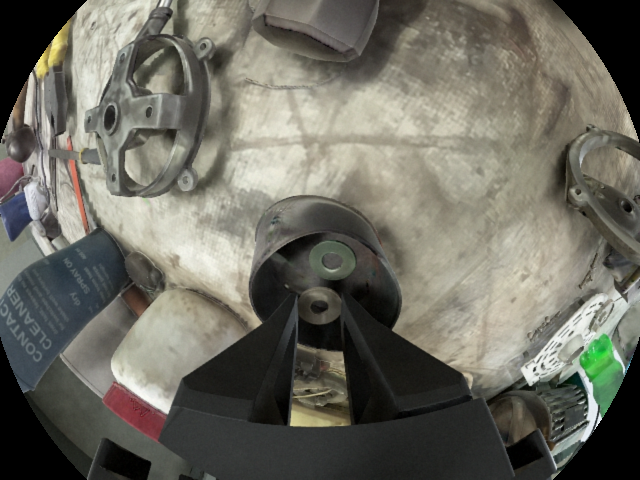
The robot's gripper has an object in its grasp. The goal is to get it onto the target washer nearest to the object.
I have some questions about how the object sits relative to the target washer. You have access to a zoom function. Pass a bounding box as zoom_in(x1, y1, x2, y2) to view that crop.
zoom_in(270, 210, 390, 330)
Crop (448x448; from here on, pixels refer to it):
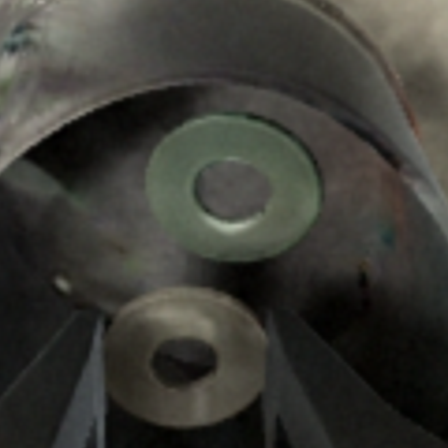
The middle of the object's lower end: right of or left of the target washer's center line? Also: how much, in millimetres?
Left, 2.4 mm
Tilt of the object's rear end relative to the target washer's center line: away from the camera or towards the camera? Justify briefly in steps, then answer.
Leading end at (184, 356)
10 mm back along its center line: (185, 403)
If it were straight, that would be at (172, 410)
The difference has a component of 7.6 px towards the camera
At about 4.96 px/mm, that's 7.6 / 4.96 = 1.5 mm
Its rear end leans asin(1.5 / 10) = 9° that way, so its leading end points away from the camera
=> Towards
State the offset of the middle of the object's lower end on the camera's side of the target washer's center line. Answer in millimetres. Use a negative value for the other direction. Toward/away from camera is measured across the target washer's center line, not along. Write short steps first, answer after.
Leading end at (184, 356), target washer at (233, 193)
Gap along the axis ≈ 21.4 mm
Pushed straight on, it lands at (204, 258)
Its miss has a component of 69.2 px away from the camera
Scale that way ≈ 5.22 px/mm
Offset = 69.2 / 5.22 = 13.3 mm
=> -13.3
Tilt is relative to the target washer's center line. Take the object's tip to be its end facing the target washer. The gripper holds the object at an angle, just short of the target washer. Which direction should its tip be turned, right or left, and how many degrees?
Right, 8 degrees
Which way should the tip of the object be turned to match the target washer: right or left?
Right
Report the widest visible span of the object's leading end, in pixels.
172 px
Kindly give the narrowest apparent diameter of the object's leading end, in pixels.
133 px
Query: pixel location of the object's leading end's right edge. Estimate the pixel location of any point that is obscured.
(268, 364)
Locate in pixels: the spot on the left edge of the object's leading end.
(98, 345)
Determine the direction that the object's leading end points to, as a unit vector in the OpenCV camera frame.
[-0.02, -0.37, 0.93]
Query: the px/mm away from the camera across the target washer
5.6
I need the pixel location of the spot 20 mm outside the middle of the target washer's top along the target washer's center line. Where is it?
(217, 281)
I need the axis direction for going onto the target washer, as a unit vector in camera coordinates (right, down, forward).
[0.15, -0.49, 0.86]
